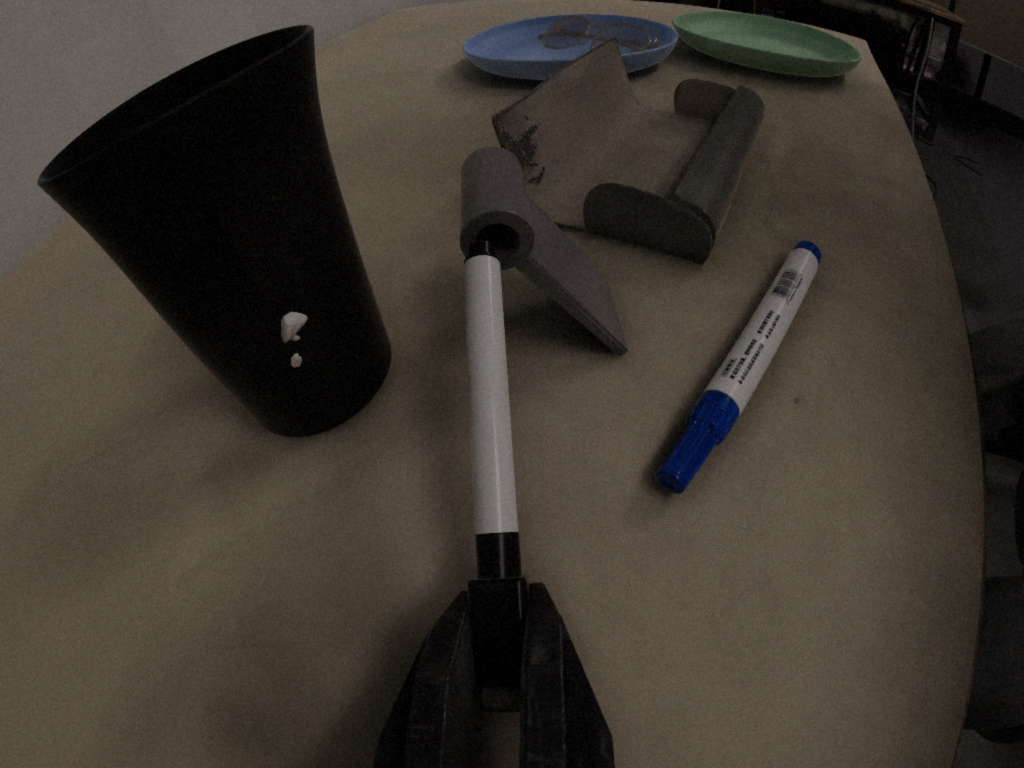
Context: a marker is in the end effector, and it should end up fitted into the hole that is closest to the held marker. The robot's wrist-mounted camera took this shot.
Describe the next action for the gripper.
Swing the marker's back end 21° toward the camera, pivoting on its leading end. Shift the marker 4.3 mm right and 1.2 mm away from the camera. Then guide it straight in.

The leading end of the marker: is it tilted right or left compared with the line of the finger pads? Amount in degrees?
0°
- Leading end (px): (481, 247)
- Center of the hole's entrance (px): (497, 242)
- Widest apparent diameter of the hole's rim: 45 px
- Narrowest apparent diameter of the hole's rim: 36 px
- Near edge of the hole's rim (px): (496, 223)
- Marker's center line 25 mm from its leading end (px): (485, 334)
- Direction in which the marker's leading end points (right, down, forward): [-0.07, -0.95, 0.31]
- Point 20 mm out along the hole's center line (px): (501, 290)
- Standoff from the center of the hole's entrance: 3.4 mm
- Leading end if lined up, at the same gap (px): (498, 249)
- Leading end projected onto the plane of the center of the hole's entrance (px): (480, 239)
